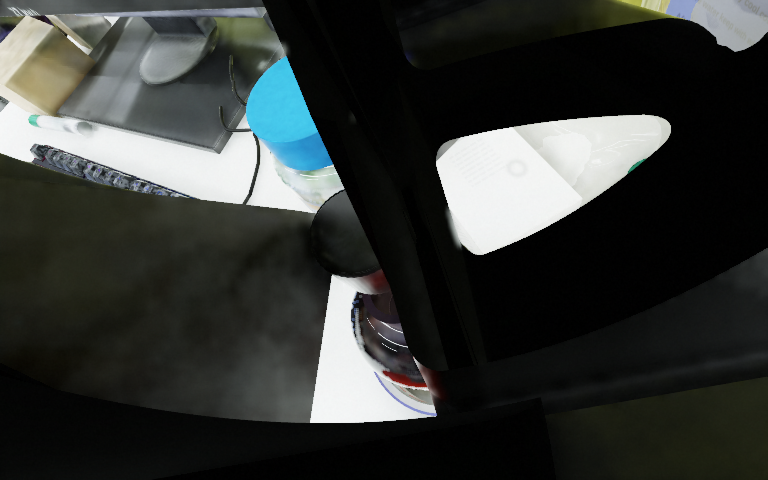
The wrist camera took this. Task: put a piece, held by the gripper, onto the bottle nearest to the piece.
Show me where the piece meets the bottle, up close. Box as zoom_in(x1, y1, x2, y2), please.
zoom_in(270, 120, 480, 330)
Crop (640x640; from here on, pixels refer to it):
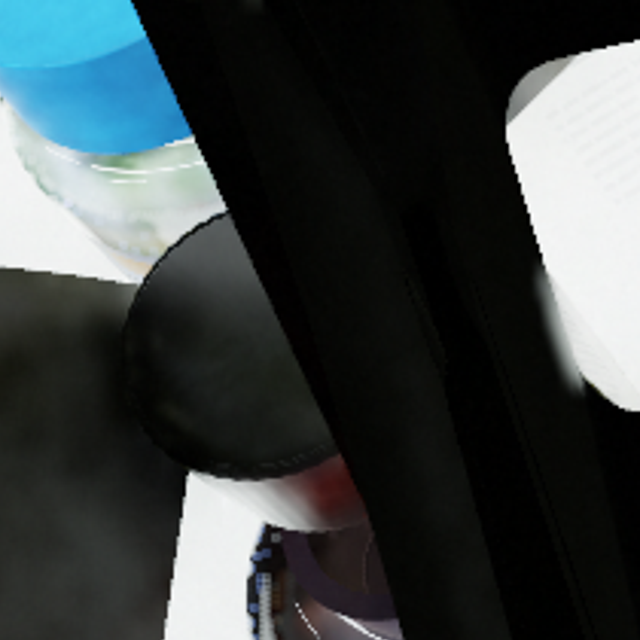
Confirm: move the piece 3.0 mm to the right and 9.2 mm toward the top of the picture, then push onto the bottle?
Not yet. That move goes the wrong way. Tilt the piece's upper end 2 degrees to the left and 3 degrees toward the top of the picture, pivoting on its bottom. Shift the piece 3.0 mm to the right and 9.2 mm toward the bottom of the picture. Then push it straight on.
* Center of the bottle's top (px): (379, 516)
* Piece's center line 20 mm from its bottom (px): (262, 327)
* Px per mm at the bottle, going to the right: 9.2
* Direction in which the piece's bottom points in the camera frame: [0.24, 0.35, 0.90]
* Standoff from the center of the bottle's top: 10.4 mm
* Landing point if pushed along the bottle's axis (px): (352, 437)
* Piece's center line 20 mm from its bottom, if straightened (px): (253, 318)
